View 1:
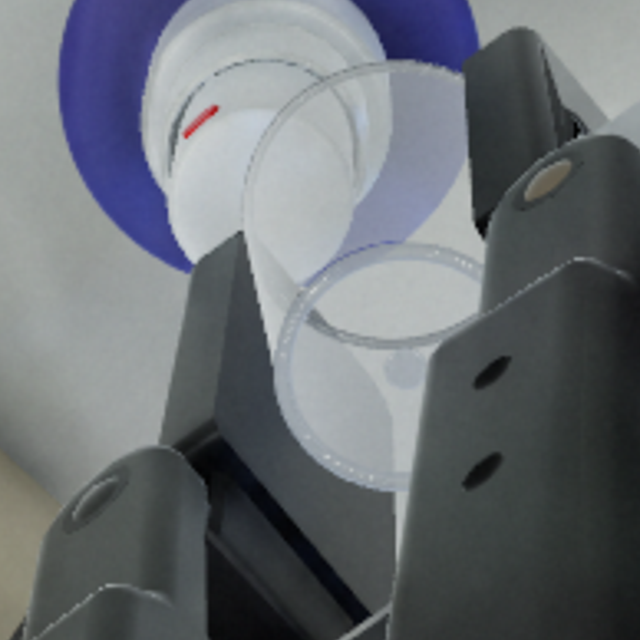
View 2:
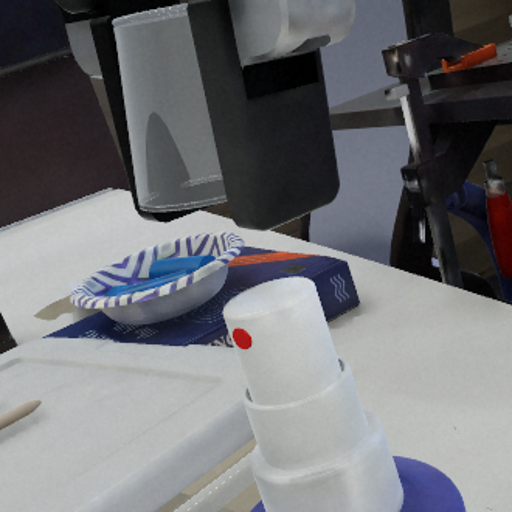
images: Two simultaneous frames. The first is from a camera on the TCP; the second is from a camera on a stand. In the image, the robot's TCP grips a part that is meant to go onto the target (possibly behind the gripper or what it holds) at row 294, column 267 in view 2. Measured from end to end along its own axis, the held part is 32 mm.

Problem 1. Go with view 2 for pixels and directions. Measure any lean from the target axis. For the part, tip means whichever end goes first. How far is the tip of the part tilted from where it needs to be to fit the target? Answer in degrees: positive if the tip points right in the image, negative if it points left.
-6.4°
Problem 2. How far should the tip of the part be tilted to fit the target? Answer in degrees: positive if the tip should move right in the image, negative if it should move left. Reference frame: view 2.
+6.4°
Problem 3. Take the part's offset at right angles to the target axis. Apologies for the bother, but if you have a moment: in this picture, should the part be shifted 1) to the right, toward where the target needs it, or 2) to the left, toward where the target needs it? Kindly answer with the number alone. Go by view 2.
1
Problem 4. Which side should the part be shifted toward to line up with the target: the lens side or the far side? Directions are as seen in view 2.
the lens side
